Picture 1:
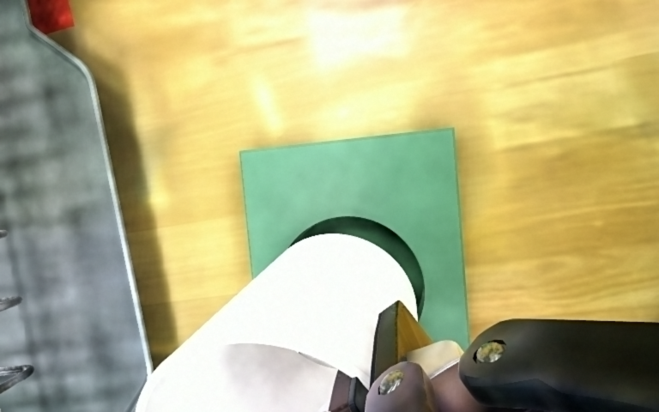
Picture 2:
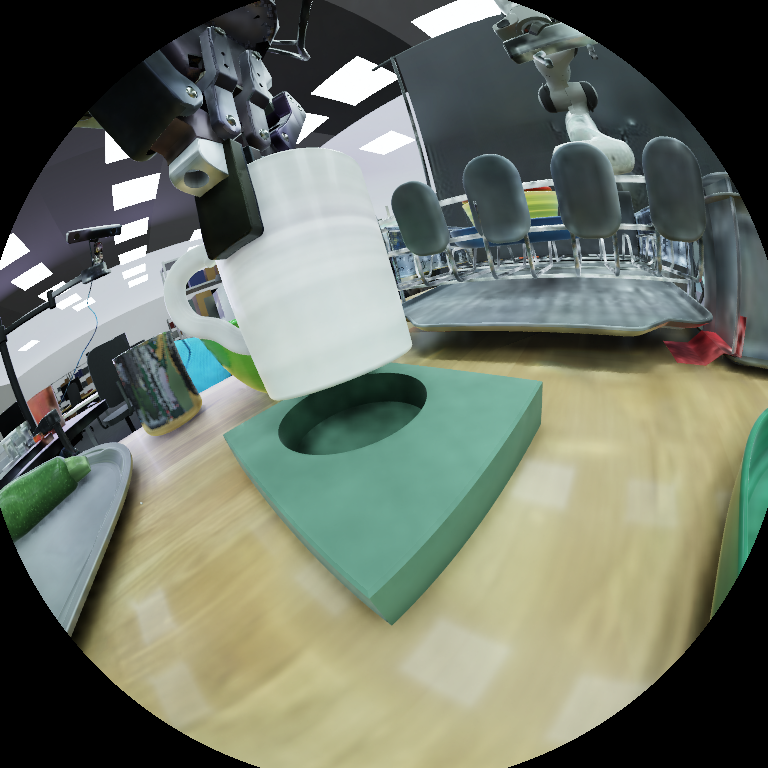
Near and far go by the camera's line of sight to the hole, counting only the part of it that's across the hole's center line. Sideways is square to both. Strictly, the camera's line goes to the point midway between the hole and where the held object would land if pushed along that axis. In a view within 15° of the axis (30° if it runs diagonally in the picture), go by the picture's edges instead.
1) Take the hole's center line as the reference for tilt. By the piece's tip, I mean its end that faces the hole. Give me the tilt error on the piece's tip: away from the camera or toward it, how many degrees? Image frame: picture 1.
Toward the camera, 10.6°
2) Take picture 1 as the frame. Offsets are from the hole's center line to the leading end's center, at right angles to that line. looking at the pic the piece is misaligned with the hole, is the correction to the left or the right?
to the right
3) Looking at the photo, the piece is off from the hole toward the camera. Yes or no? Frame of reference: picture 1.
No
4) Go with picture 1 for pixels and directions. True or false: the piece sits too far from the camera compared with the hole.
True
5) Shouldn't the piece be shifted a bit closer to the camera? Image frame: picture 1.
Yes
